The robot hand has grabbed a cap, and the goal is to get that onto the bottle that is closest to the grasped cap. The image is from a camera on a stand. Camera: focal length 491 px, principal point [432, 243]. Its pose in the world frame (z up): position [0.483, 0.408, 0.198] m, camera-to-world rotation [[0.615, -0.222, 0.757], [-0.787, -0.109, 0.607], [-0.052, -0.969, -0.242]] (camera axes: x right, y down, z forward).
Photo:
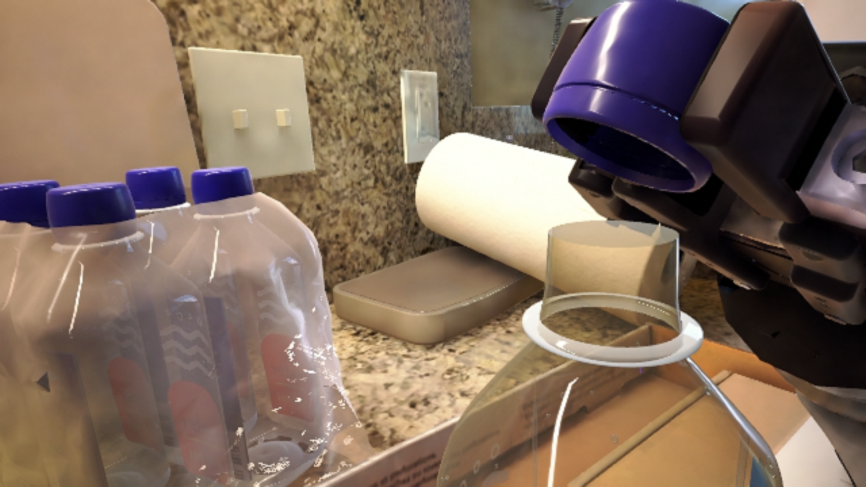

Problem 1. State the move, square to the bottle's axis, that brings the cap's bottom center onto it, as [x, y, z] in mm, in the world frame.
[2.4, 1.3, 0.0]

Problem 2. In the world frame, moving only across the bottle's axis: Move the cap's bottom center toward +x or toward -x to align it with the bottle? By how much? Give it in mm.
2.4 mm +x

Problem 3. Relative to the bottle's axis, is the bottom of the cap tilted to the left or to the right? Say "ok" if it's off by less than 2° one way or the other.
Left

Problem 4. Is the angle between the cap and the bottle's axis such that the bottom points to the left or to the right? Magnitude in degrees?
24° left

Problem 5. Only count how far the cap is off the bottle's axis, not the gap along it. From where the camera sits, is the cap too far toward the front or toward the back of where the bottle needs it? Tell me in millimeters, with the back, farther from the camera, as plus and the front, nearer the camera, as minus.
-2.7 mm

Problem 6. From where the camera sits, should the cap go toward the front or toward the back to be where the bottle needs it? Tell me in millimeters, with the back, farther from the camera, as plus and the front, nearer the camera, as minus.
+2.7 mm

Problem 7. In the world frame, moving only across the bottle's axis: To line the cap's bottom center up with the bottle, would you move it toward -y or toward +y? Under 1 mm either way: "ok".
+y

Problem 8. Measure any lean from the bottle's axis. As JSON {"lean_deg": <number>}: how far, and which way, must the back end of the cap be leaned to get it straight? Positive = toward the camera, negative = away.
{"lean_deg": 21}

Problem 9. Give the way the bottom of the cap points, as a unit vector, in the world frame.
[-0.44, 0.29, -0.85]

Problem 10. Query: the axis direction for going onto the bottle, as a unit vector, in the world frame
[0.00, 0.00, -1.00]
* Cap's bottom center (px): [616, 155]
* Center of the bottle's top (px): [610, 231]
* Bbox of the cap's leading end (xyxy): [540, 113, 702, 194]
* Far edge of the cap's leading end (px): [604, 171]
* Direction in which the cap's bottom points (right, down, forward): [-0.46, 0.89, 0.05]
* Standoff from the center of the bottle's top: 14.4 mm
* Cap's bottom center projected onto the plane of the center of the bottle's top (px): [613, 235]
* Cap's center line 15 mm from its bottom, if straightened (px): [620, 65]
